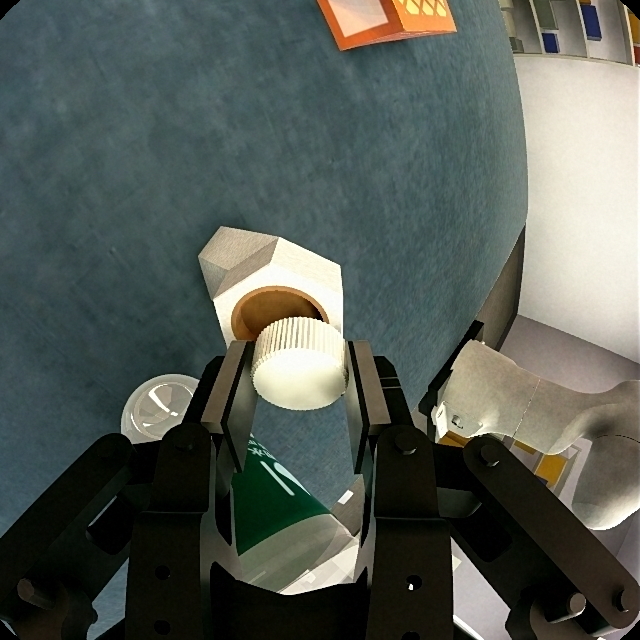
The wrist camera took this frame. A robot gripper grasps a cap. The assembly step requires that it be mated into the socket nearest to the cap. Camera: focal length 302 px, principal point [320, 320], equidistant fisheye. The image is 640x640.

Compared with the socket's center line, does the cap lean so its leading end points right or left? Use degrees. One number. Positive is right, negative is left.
-1

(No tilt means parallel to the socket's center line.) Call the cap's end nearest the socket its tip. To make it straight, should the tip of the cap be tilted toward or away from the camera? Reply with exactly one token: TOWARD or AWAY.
AWAY

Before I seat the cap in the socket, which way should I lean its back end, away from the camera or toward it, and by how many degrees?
Toward the camera, by 3 degrees.

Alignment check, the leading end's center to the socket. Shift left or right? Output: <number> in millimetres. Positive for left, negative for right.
8.6

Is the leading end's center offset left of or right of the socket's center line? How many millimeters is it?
Right, 8.6 mm

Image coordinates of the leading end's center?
[301, 352]

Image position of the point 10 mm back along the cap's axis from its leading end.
[299, 375]

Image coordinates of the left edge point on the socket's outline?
[235, 322]

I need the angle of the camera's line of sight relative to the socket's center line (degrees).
40 degrees

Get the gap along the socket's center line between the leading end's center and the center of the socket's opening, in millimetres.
11.8 mm

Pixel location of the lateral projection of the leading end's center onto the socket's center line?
[275, 350]

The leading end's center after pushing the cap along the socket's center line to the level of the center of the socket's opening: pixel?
[303, 329]
